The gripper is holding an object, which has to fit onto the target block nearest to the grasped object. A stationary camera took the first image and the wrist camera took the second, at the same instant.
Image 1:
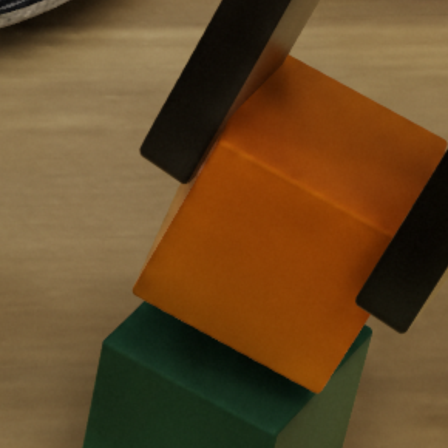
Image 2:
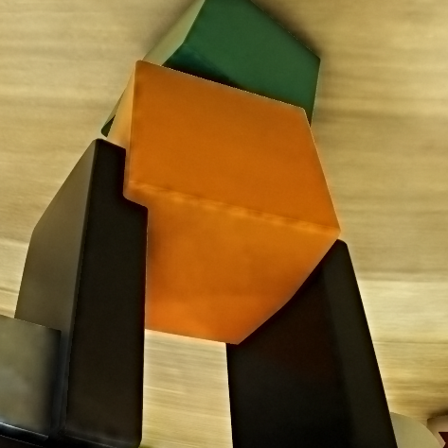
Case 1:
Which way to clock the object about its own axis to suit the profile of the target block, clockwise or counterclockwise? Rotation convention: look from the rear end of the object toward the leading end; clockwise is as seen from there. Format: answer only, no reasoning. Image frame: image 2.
clockwise
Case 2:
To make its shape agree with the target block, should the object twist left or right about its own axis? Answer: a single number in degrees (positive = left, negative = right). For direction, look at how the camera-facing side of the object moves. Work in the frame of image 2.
-16
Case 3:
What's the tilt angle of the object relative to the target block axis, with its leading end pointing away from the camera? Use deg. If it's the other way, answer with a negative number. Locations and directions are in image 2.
6
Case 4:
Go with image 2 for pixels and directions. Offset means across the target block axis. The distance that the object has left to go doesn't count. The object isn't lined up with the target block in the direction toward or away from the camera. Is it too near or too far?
Too near
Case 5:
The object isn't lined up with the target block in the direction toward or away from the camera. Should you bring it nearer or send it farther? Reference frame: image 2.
Farther
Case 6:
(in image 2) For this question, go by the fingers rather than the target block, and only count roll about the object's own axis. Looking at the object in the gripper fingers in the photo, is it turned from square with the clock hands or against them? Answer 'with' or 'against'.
against
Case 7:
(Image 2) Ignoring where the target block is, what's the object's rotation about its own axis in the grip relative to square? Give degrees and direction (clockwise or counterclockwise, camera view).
11° counterclockwise
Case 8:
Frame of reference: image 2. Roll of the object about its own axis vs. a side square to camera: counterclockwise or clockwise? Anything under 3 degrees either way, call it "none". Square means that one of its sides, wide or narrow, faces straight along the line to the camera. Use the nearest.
clockwise
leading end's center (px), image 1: (245, 290)
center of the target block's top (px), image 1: (239, 333)
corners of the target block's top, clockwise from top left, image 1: (99, 340), (205, 238), (376, 327), (276, 435)
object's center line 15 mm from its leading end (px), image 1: (299, 203)
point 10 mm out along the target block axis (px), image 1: (253, 274)
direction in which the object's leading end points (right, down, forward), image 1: [-0.41, 0.72, 0.56]
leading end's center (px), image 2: (192, 149)
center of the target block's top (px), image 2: (199, 139)
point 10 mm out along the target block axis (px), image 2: (183, 180)
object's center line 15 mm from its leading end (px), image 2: (196, 219)
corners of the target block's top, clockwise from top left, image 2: (183, 42), (311, 143), (212, 217), (97, 133)
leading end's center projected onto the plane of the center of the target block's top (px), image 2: (200, 128)
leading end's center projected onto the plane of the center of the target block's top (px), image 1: (238, 321)
